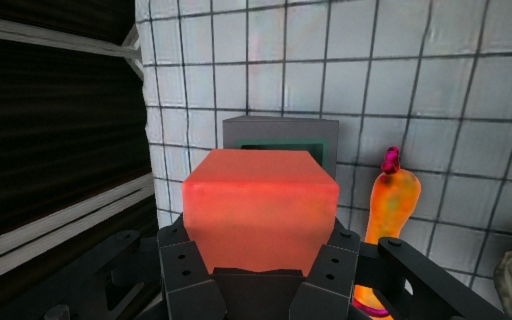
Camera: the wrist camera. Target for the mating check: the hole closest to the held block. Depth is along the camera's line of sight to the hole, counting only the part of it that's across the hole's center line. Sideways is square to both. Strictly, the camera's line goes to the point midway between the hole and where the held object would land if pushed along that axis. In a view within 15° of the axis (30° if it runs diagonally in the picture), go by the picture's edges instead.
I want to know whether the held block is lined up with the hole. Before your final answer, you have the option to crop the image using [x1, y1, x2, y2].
[100, 20, 350, 270]
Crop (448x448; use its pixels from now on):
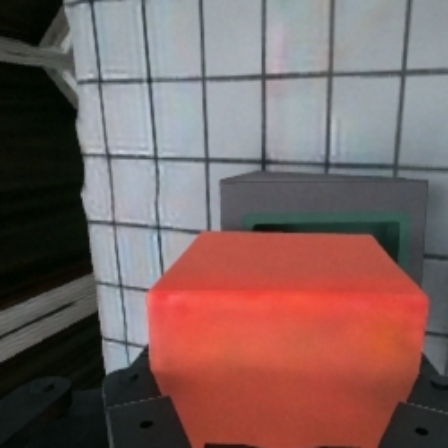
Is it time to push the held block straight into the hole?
Not yet. Swing the held block's tail end 9° right, pivoting on its leading end. Move the held block 2.02 cm right and 1.22 cm away from the camera. Then push it straight in.
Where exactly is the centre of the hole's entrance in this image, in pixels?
[326, 295]
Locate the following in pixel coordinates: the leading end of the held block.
[284, 311]
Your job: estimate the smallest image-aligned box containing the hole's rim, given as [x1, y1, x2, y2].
[252, 221, 400, 366]
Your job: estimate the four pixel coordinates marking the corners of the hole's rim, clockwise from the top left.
[252, 223], [400, 221], [392, 358], [254, 366]
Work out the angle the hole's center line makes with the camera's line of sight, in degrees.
22°
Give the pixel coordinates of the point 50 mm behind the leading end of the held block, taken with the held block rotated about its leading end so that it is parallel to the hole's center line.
[306, 366]
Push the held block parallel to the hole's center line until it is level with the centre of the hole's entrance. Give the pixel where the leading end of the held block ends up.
[277, 295]
